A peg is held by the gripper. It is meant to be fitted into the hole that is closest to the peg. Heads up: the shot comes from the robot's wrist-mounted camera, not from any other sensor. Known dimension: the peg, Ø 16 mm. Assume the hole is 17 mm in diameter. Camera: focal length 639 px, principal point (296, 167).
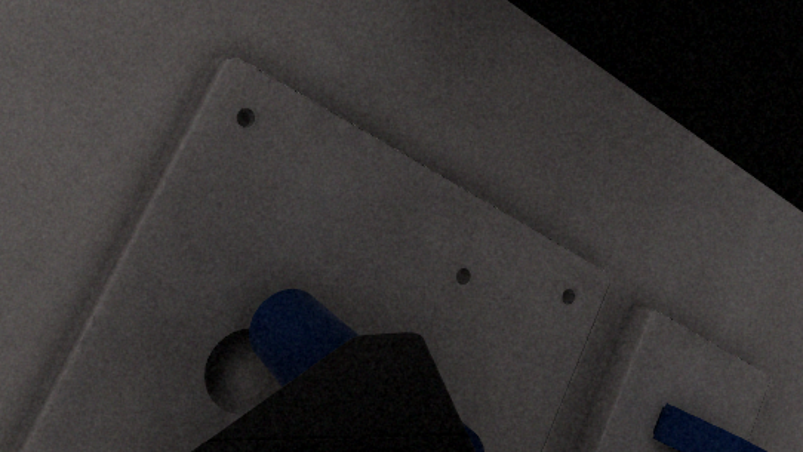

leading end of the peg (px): (285, 325)
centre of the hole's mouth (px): (247, 371)
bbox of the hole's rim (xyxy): [205, 329, 287, 414]
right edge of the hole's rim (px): (288, 367)
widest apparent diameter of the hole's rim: 89 px
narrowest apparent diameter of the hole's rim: 79 px
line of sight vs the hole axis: 24°
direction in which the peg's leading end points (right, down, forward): [-0.43, -0.20, 0.88]
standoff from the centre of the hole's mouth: 3.5 mm
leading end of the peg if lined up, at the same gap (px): (252, 377)
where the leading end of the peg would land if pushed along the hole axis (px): (280, 321)
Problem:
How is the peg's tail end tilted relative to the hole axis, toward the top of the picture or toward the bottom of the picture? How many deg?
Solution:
11° down
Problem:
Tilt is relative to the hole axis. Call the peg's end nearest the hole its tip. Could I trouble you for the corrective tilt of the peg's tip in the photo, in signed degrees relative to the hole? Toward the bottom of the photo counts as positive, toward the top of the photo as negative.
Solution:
+11°
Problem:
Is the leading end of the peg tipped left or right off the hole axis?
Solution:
left
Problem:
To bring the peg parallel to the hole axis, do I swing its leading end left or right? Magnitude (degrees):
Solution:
7° right
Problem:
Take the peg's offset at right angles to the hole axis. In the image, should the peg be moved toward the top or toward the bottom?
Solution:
Bottom
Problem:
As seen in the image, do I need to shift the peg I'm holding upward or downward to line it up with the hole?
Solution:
downward
